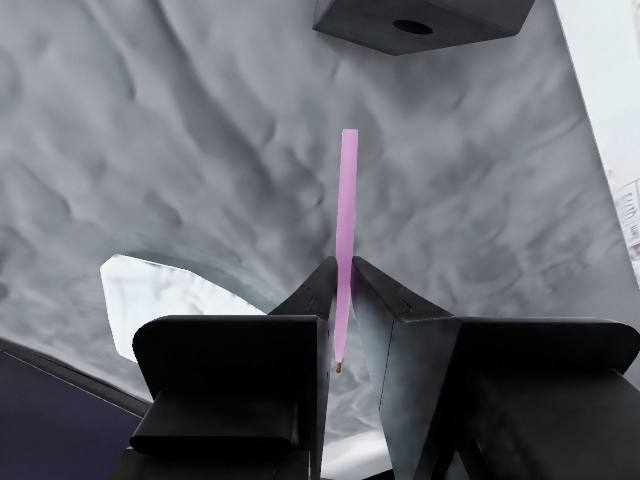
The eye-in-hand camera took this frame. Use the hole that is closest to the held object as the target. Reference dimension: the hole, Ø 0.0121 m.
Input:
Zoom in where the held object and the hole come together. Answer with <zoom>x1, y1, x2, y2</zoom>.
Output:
<zoom>250, 0, 570, 320</zoom>
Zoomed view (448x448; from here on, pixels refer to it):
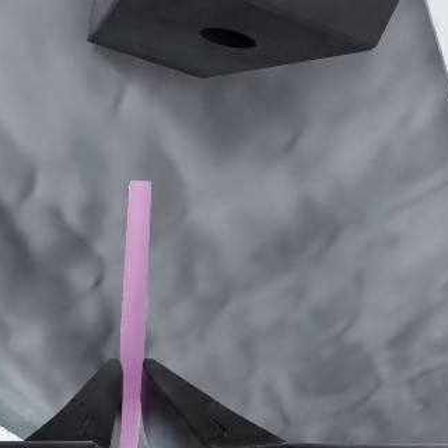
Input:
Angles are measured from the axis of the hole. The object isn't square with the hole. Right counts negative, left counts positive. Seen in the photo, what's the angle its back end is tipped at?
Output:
-13.8°
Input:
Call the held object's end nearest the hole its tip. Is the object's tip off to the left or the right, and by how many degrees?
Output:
The left, 13.8°
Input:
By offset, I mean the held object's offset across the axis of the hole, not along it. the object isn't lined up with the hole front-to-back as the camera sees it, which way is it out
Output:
forward, toward the camera
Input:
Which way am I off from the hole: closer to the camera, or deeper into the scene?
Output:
Closer to the camera.
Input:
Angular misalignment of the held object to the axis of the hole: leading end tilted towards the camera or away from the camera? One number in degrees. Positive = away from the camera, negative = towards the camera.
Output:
5.7
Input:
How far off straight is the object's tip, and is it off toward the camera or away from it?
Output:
5.7°, away from the camera
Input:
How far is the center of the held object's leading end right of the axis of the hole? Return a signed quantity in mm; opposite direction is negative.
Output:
-9.6
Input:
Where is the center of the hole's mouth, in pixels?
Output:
(227, 38)
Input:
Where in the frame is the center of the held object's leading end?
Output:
(140, 181)
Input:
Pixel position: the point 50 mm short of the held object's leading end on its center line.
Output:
(131, 360)
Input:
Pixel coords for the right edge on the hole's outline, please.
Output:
(256, 45)
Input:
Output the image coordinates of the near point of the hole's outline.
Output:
(231, 30)
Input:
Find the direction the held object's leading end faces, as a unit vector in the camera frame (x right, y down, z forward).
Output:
[0.00, -0.91, -0.41]
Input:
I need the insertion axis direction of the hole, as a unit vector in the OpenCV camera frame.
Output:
[0.22, -0.83, -0.52]
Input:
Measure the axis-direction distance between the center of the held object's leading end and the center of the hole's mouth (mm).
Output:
29.8 mm
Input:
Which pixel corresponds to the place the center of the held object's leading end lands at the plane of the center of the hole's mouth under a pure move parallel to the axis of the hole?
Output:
(182, 24)
